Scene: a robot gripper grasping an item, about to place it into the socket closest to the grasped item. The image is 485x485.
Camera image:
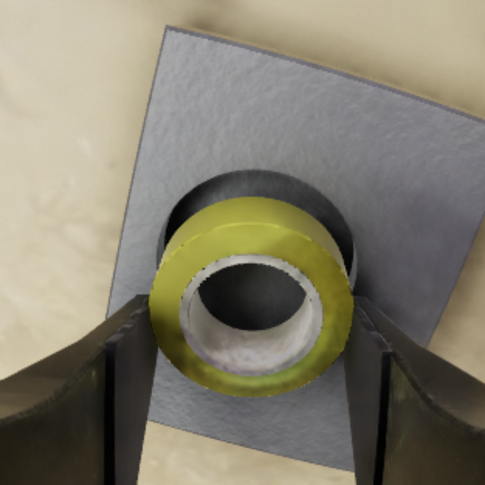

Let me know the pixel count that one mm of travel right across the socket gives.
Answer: 3.8

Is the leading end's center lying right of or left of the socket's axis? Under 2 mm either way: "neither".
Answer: neither

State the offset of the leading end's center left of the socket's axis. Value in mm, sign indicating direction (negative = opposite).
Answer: 0.1

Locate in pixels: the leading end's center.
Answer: (252, 284)

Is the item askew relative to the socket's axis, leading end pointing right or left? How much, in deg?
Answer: Left, 4°

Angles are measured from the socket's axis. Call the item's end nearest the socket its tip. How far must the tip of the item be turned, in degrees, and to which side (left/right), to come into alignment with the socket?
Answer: 4 degrees, right

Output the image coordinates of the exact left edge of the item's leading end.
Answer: (160, 270)

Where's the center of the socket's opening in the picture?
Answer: (255, 268)

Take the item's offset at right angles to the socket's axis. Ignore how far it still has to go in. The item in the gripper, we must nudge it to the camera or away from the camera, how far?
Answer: To the camera, 3.4 mm.

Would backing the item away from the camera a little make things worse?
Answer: Yes

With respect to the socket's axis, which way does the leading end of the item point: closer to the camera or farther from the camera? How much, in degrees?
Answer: Closer, 3°

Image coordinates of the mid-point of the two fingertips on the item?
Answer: (251, 287)

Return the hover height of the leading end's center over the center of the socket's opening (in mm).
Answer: 2.7 mm

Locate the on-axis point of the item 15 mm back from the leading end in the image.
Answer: (251, 314)

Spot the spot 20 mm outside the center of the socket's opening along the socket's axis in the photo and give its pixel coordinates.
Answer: (249, 303)
